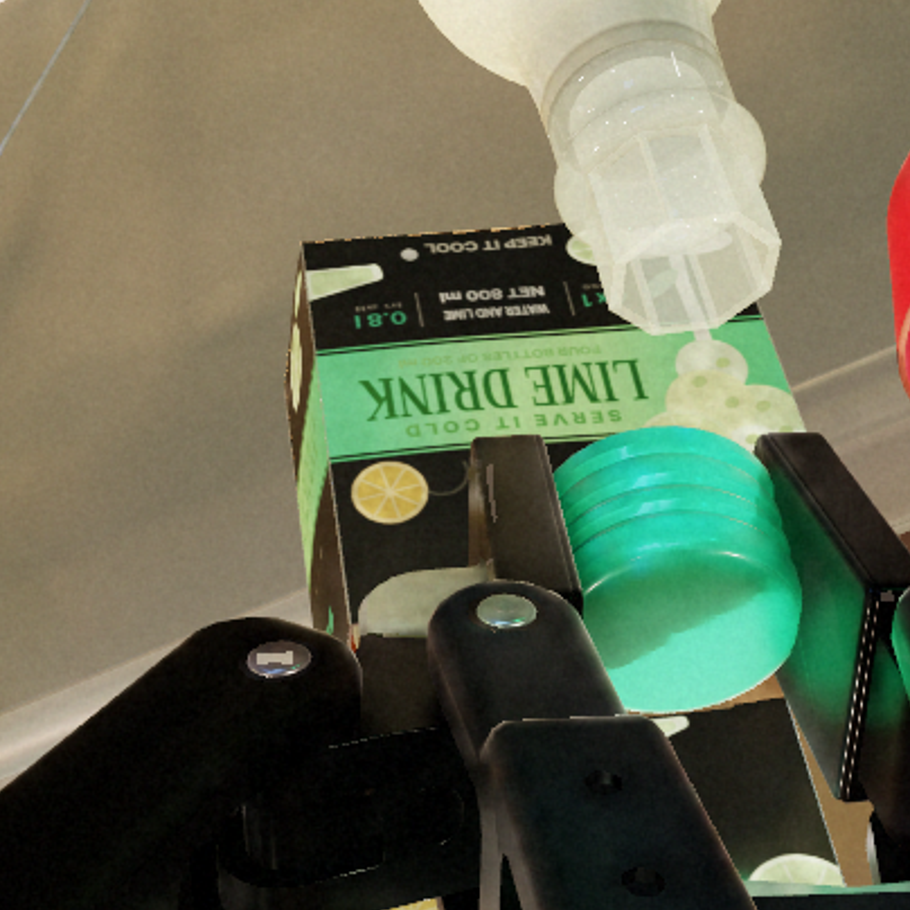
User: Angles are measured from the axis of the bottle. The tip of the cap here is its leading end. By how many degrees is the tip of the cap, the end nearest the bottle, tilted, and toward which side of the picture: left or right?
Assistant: 3° to the right

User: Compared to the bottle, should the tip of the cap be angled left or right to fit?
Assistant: Left.

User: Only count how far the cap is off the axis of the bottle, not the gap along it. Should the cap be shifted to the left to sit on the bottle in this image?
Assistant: No

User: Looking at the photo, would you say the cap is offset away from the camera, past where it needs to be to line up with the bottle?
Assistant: Yes

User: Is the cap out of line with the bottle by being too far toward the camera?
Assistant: No

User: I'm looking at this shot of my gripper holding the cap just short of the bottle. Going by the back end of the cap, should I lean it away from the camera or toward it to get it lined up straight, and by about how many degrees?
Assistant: Away from the camera, 11°

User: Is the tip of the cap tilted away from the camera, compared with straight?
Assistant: Yes
